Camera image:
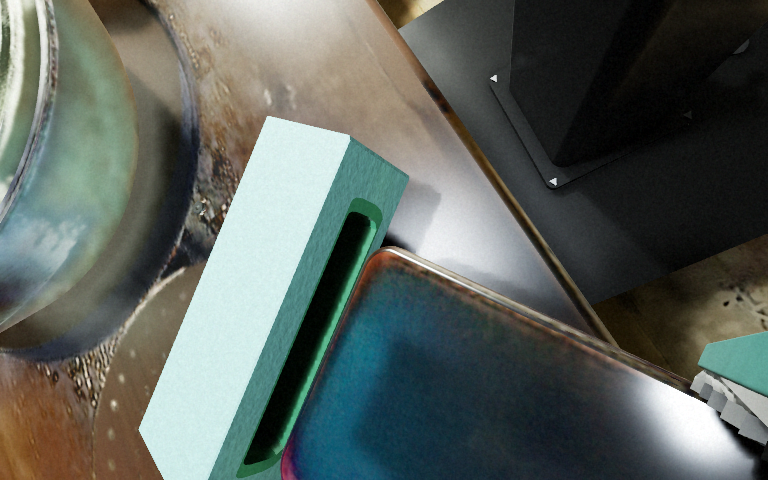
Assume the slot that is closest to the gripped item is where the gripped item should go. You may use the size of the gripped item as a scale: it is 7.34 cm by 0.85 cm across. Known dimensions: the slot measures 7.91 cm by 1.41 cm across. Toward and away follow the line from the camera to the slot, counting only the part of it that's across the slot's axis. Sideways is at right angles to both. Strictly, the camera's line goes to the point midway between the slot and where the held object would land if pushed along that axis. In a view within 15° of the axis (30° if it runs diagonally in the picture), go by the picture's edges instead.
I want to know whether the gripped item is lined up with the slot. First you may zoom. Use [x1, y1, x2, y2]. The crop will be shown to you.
[140, 50, 570, 480]
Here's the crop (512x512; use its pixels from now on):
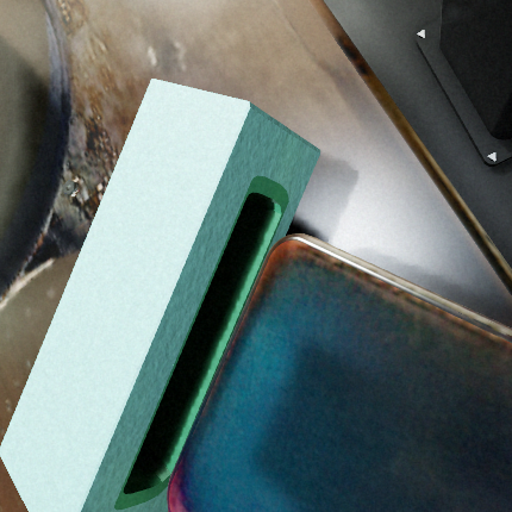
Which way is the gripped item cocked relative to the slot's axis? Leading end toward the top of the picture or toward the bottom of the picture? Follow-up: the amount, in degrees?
0°
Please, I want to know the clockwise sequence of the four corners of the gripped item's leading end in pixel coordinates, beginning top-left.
(271, 236), (290, 242), (185, 484), (160, 492)
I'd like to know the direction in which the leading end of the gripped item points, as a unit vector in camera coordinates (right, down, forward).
[-0.72, -0.33, 0.61]
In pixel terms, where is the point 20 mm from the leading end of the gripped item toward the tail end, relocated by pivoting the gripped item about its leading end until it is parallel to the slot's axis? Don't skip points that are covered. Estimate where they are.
(286, 413)
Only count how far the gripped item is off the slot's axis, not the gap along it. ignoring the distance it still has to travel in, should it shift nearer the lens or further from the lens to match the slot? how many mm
nearer the lens, 2.4 mm
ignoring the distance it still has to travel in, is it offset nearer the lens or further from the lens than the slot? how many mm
further from the lens, 2.4 mm
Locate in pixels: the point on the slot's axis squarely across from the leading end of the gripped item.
(223, 359)
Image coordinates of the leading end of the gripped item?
(226, 364)
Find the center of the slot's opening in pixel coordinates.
(206, 345)
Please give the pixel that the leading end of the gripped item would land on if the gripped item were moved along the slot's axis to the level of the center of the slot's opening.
(209, 350)
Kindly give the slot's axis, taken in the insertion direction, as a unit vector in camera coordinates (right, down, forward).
[-0.72, -0.33, 0.61]
